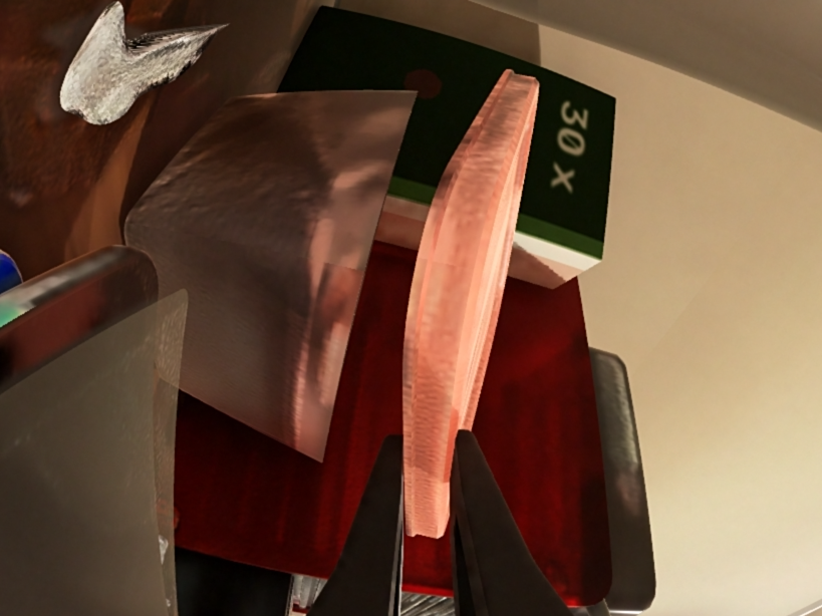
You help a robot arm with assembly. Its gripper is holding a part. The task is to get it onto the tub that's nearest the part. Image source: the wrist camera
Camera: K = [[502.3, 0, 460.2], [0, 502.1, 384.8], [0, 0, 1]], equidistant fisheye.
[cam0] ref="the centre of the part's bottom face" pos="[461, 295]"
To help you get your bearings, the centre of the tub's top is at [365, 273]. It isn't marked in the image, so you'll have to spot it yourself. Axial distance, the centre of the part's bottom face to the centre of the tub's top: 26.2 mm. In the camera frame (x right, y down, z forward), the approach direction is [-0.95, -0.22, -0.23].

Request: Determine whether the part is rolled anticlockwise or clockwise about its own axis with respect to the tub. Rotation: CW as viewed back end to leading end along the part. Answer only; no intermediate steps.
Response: clockwise
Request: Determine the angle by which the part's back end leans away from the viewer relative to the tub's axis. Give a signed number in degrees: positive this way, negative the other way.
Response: -17
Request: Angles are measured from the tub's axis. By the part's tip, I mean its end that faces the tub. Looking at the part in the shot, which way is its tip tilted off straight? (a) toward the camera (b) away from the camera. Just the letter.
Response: b
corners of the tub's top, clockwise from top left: [423, 73], [318, 482], [365, 273], [364, 270]
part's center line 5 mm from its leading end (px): [480, 299]
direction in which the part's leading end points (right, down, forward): [-0.97, -0.21, 0.07]
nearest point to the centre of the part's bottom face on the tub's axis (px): [444, 293]
